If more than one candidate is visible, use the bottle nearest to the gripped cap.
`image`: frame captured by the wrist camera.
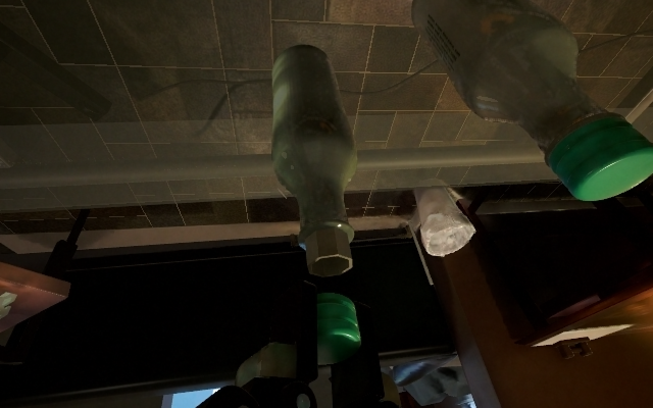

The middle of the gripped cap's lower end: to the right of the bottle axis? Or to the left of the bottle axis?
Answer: left
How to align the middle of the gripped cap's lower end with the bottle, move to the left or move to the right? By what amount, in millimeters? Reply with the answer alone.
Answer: 4.9 mm right
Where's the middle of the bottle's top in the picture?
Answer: (330, 266)
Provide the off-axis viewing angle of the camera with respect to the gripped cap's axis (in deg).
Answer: 57
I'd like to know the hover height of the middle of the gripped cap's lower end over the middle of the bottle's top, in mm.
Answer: 16.2
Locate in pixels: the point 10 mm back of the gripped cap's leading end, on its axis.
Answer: (326, 333)
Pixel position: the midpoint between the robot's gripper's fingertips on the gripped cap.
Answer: (321, 304)
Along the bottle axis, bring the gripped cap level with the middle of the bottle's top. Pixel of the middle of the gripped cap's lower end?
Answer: (320, 276)
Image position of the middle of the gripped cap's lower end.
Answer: (324, 311)
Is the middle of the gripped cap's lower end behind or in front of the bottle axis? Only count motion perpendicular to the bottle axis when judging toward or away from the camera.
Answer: behind
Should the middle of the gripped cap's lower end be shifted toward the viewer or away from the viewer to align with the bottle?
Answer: toward
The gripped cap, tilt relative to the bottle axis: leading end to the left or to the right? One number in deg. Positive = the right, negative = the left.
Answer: 0
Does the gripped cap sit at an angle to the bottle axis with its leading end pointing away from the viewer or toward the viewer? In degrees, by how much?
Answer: 14 degrees away
